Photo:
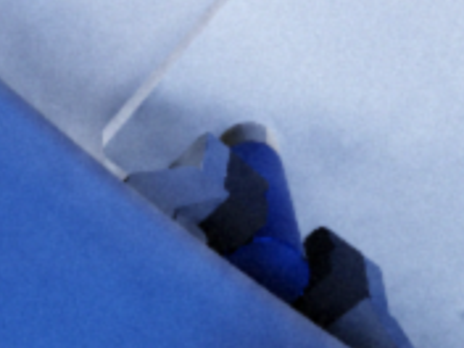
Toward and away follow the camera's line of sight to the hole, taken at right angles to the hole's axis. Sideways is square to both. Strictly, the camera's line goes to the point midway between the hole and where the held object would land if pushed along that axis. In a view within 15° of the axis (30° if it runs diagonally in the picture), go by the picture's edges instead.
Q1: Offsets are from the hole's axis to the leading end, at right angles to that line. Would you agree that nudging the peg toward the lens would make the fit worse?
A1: Yes

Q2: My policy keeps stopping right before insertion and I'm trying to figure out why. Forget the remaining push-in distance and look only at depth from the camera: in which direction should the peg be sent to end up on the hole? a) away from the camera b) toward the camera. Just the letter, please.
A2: a

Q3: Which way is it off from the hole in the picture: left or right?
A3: Left

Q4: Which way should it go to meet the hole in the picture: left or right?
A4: Right

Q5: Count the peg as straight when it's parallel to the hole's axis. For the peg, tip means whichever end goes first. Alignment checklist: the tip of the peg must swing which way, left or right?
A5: left

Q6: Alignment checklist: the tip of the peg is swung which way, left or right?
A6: right

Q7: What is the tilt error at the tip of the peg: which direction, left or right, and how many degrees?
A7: Right, 9°
